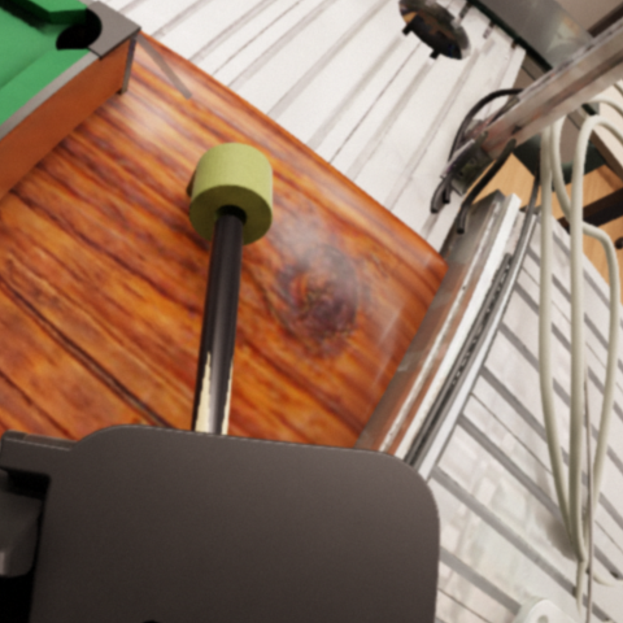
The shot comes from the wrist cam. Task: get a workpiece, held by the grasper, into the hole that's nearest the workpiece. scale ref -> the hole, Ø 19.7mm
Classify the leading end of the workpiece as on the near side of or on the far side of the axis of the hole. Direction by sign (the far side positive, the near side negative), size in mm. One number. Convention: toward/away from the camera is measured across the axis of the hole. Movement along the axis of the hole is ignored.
-3

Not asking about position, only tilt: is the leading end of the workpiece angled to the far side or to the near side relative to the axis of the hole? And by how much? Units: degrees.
far side, 1.1 deg
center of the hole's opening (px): (230, 217)
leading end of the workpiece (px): (228, 223)
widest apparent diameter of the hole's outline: 34 px
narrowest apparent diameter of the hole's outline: 25 px
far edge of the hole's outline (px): (229, 229)
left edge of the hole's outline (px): (213, 216)
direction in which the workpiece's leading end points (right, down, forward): [0.09, -0.81, 0.58]
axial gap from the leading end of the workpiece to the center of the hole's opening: 9 mm
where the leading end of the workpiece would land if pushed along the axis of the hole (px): (229, 213)
